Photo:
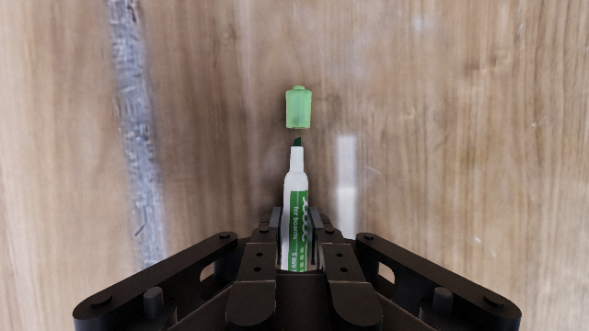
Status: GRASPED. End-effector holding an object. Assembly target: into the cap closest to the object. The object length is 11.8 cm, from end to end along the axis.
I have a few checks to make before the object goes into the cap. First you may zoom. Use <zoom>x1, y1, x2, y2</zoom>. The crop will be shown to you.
<zoom>260, 110, 360, 210</zoom>
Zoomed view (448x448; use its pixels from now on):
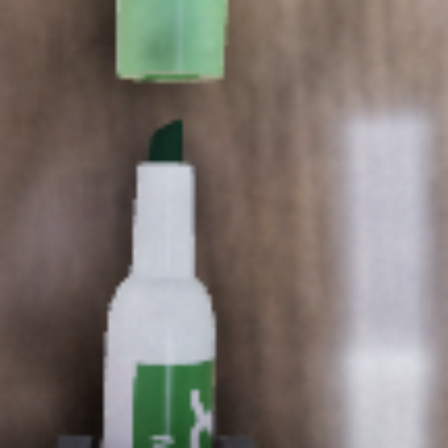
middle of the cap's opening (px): [170, 77]
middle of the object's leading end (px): [172, 119]
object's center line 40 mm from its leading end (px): [164, 386]
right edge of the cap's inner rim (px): [202, 77]
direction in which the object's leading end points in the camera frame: [0.03, -1.00, -0.08]
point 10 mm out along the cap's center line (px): [169, 144]
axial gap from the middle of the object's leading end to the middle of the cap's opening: 6 mm
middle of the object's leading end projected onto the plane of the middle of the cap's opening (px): [172, 75]
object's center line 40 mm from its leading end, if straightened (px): [167, 385]

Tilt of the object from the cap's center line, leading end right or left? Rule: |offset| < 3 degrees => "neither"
neither
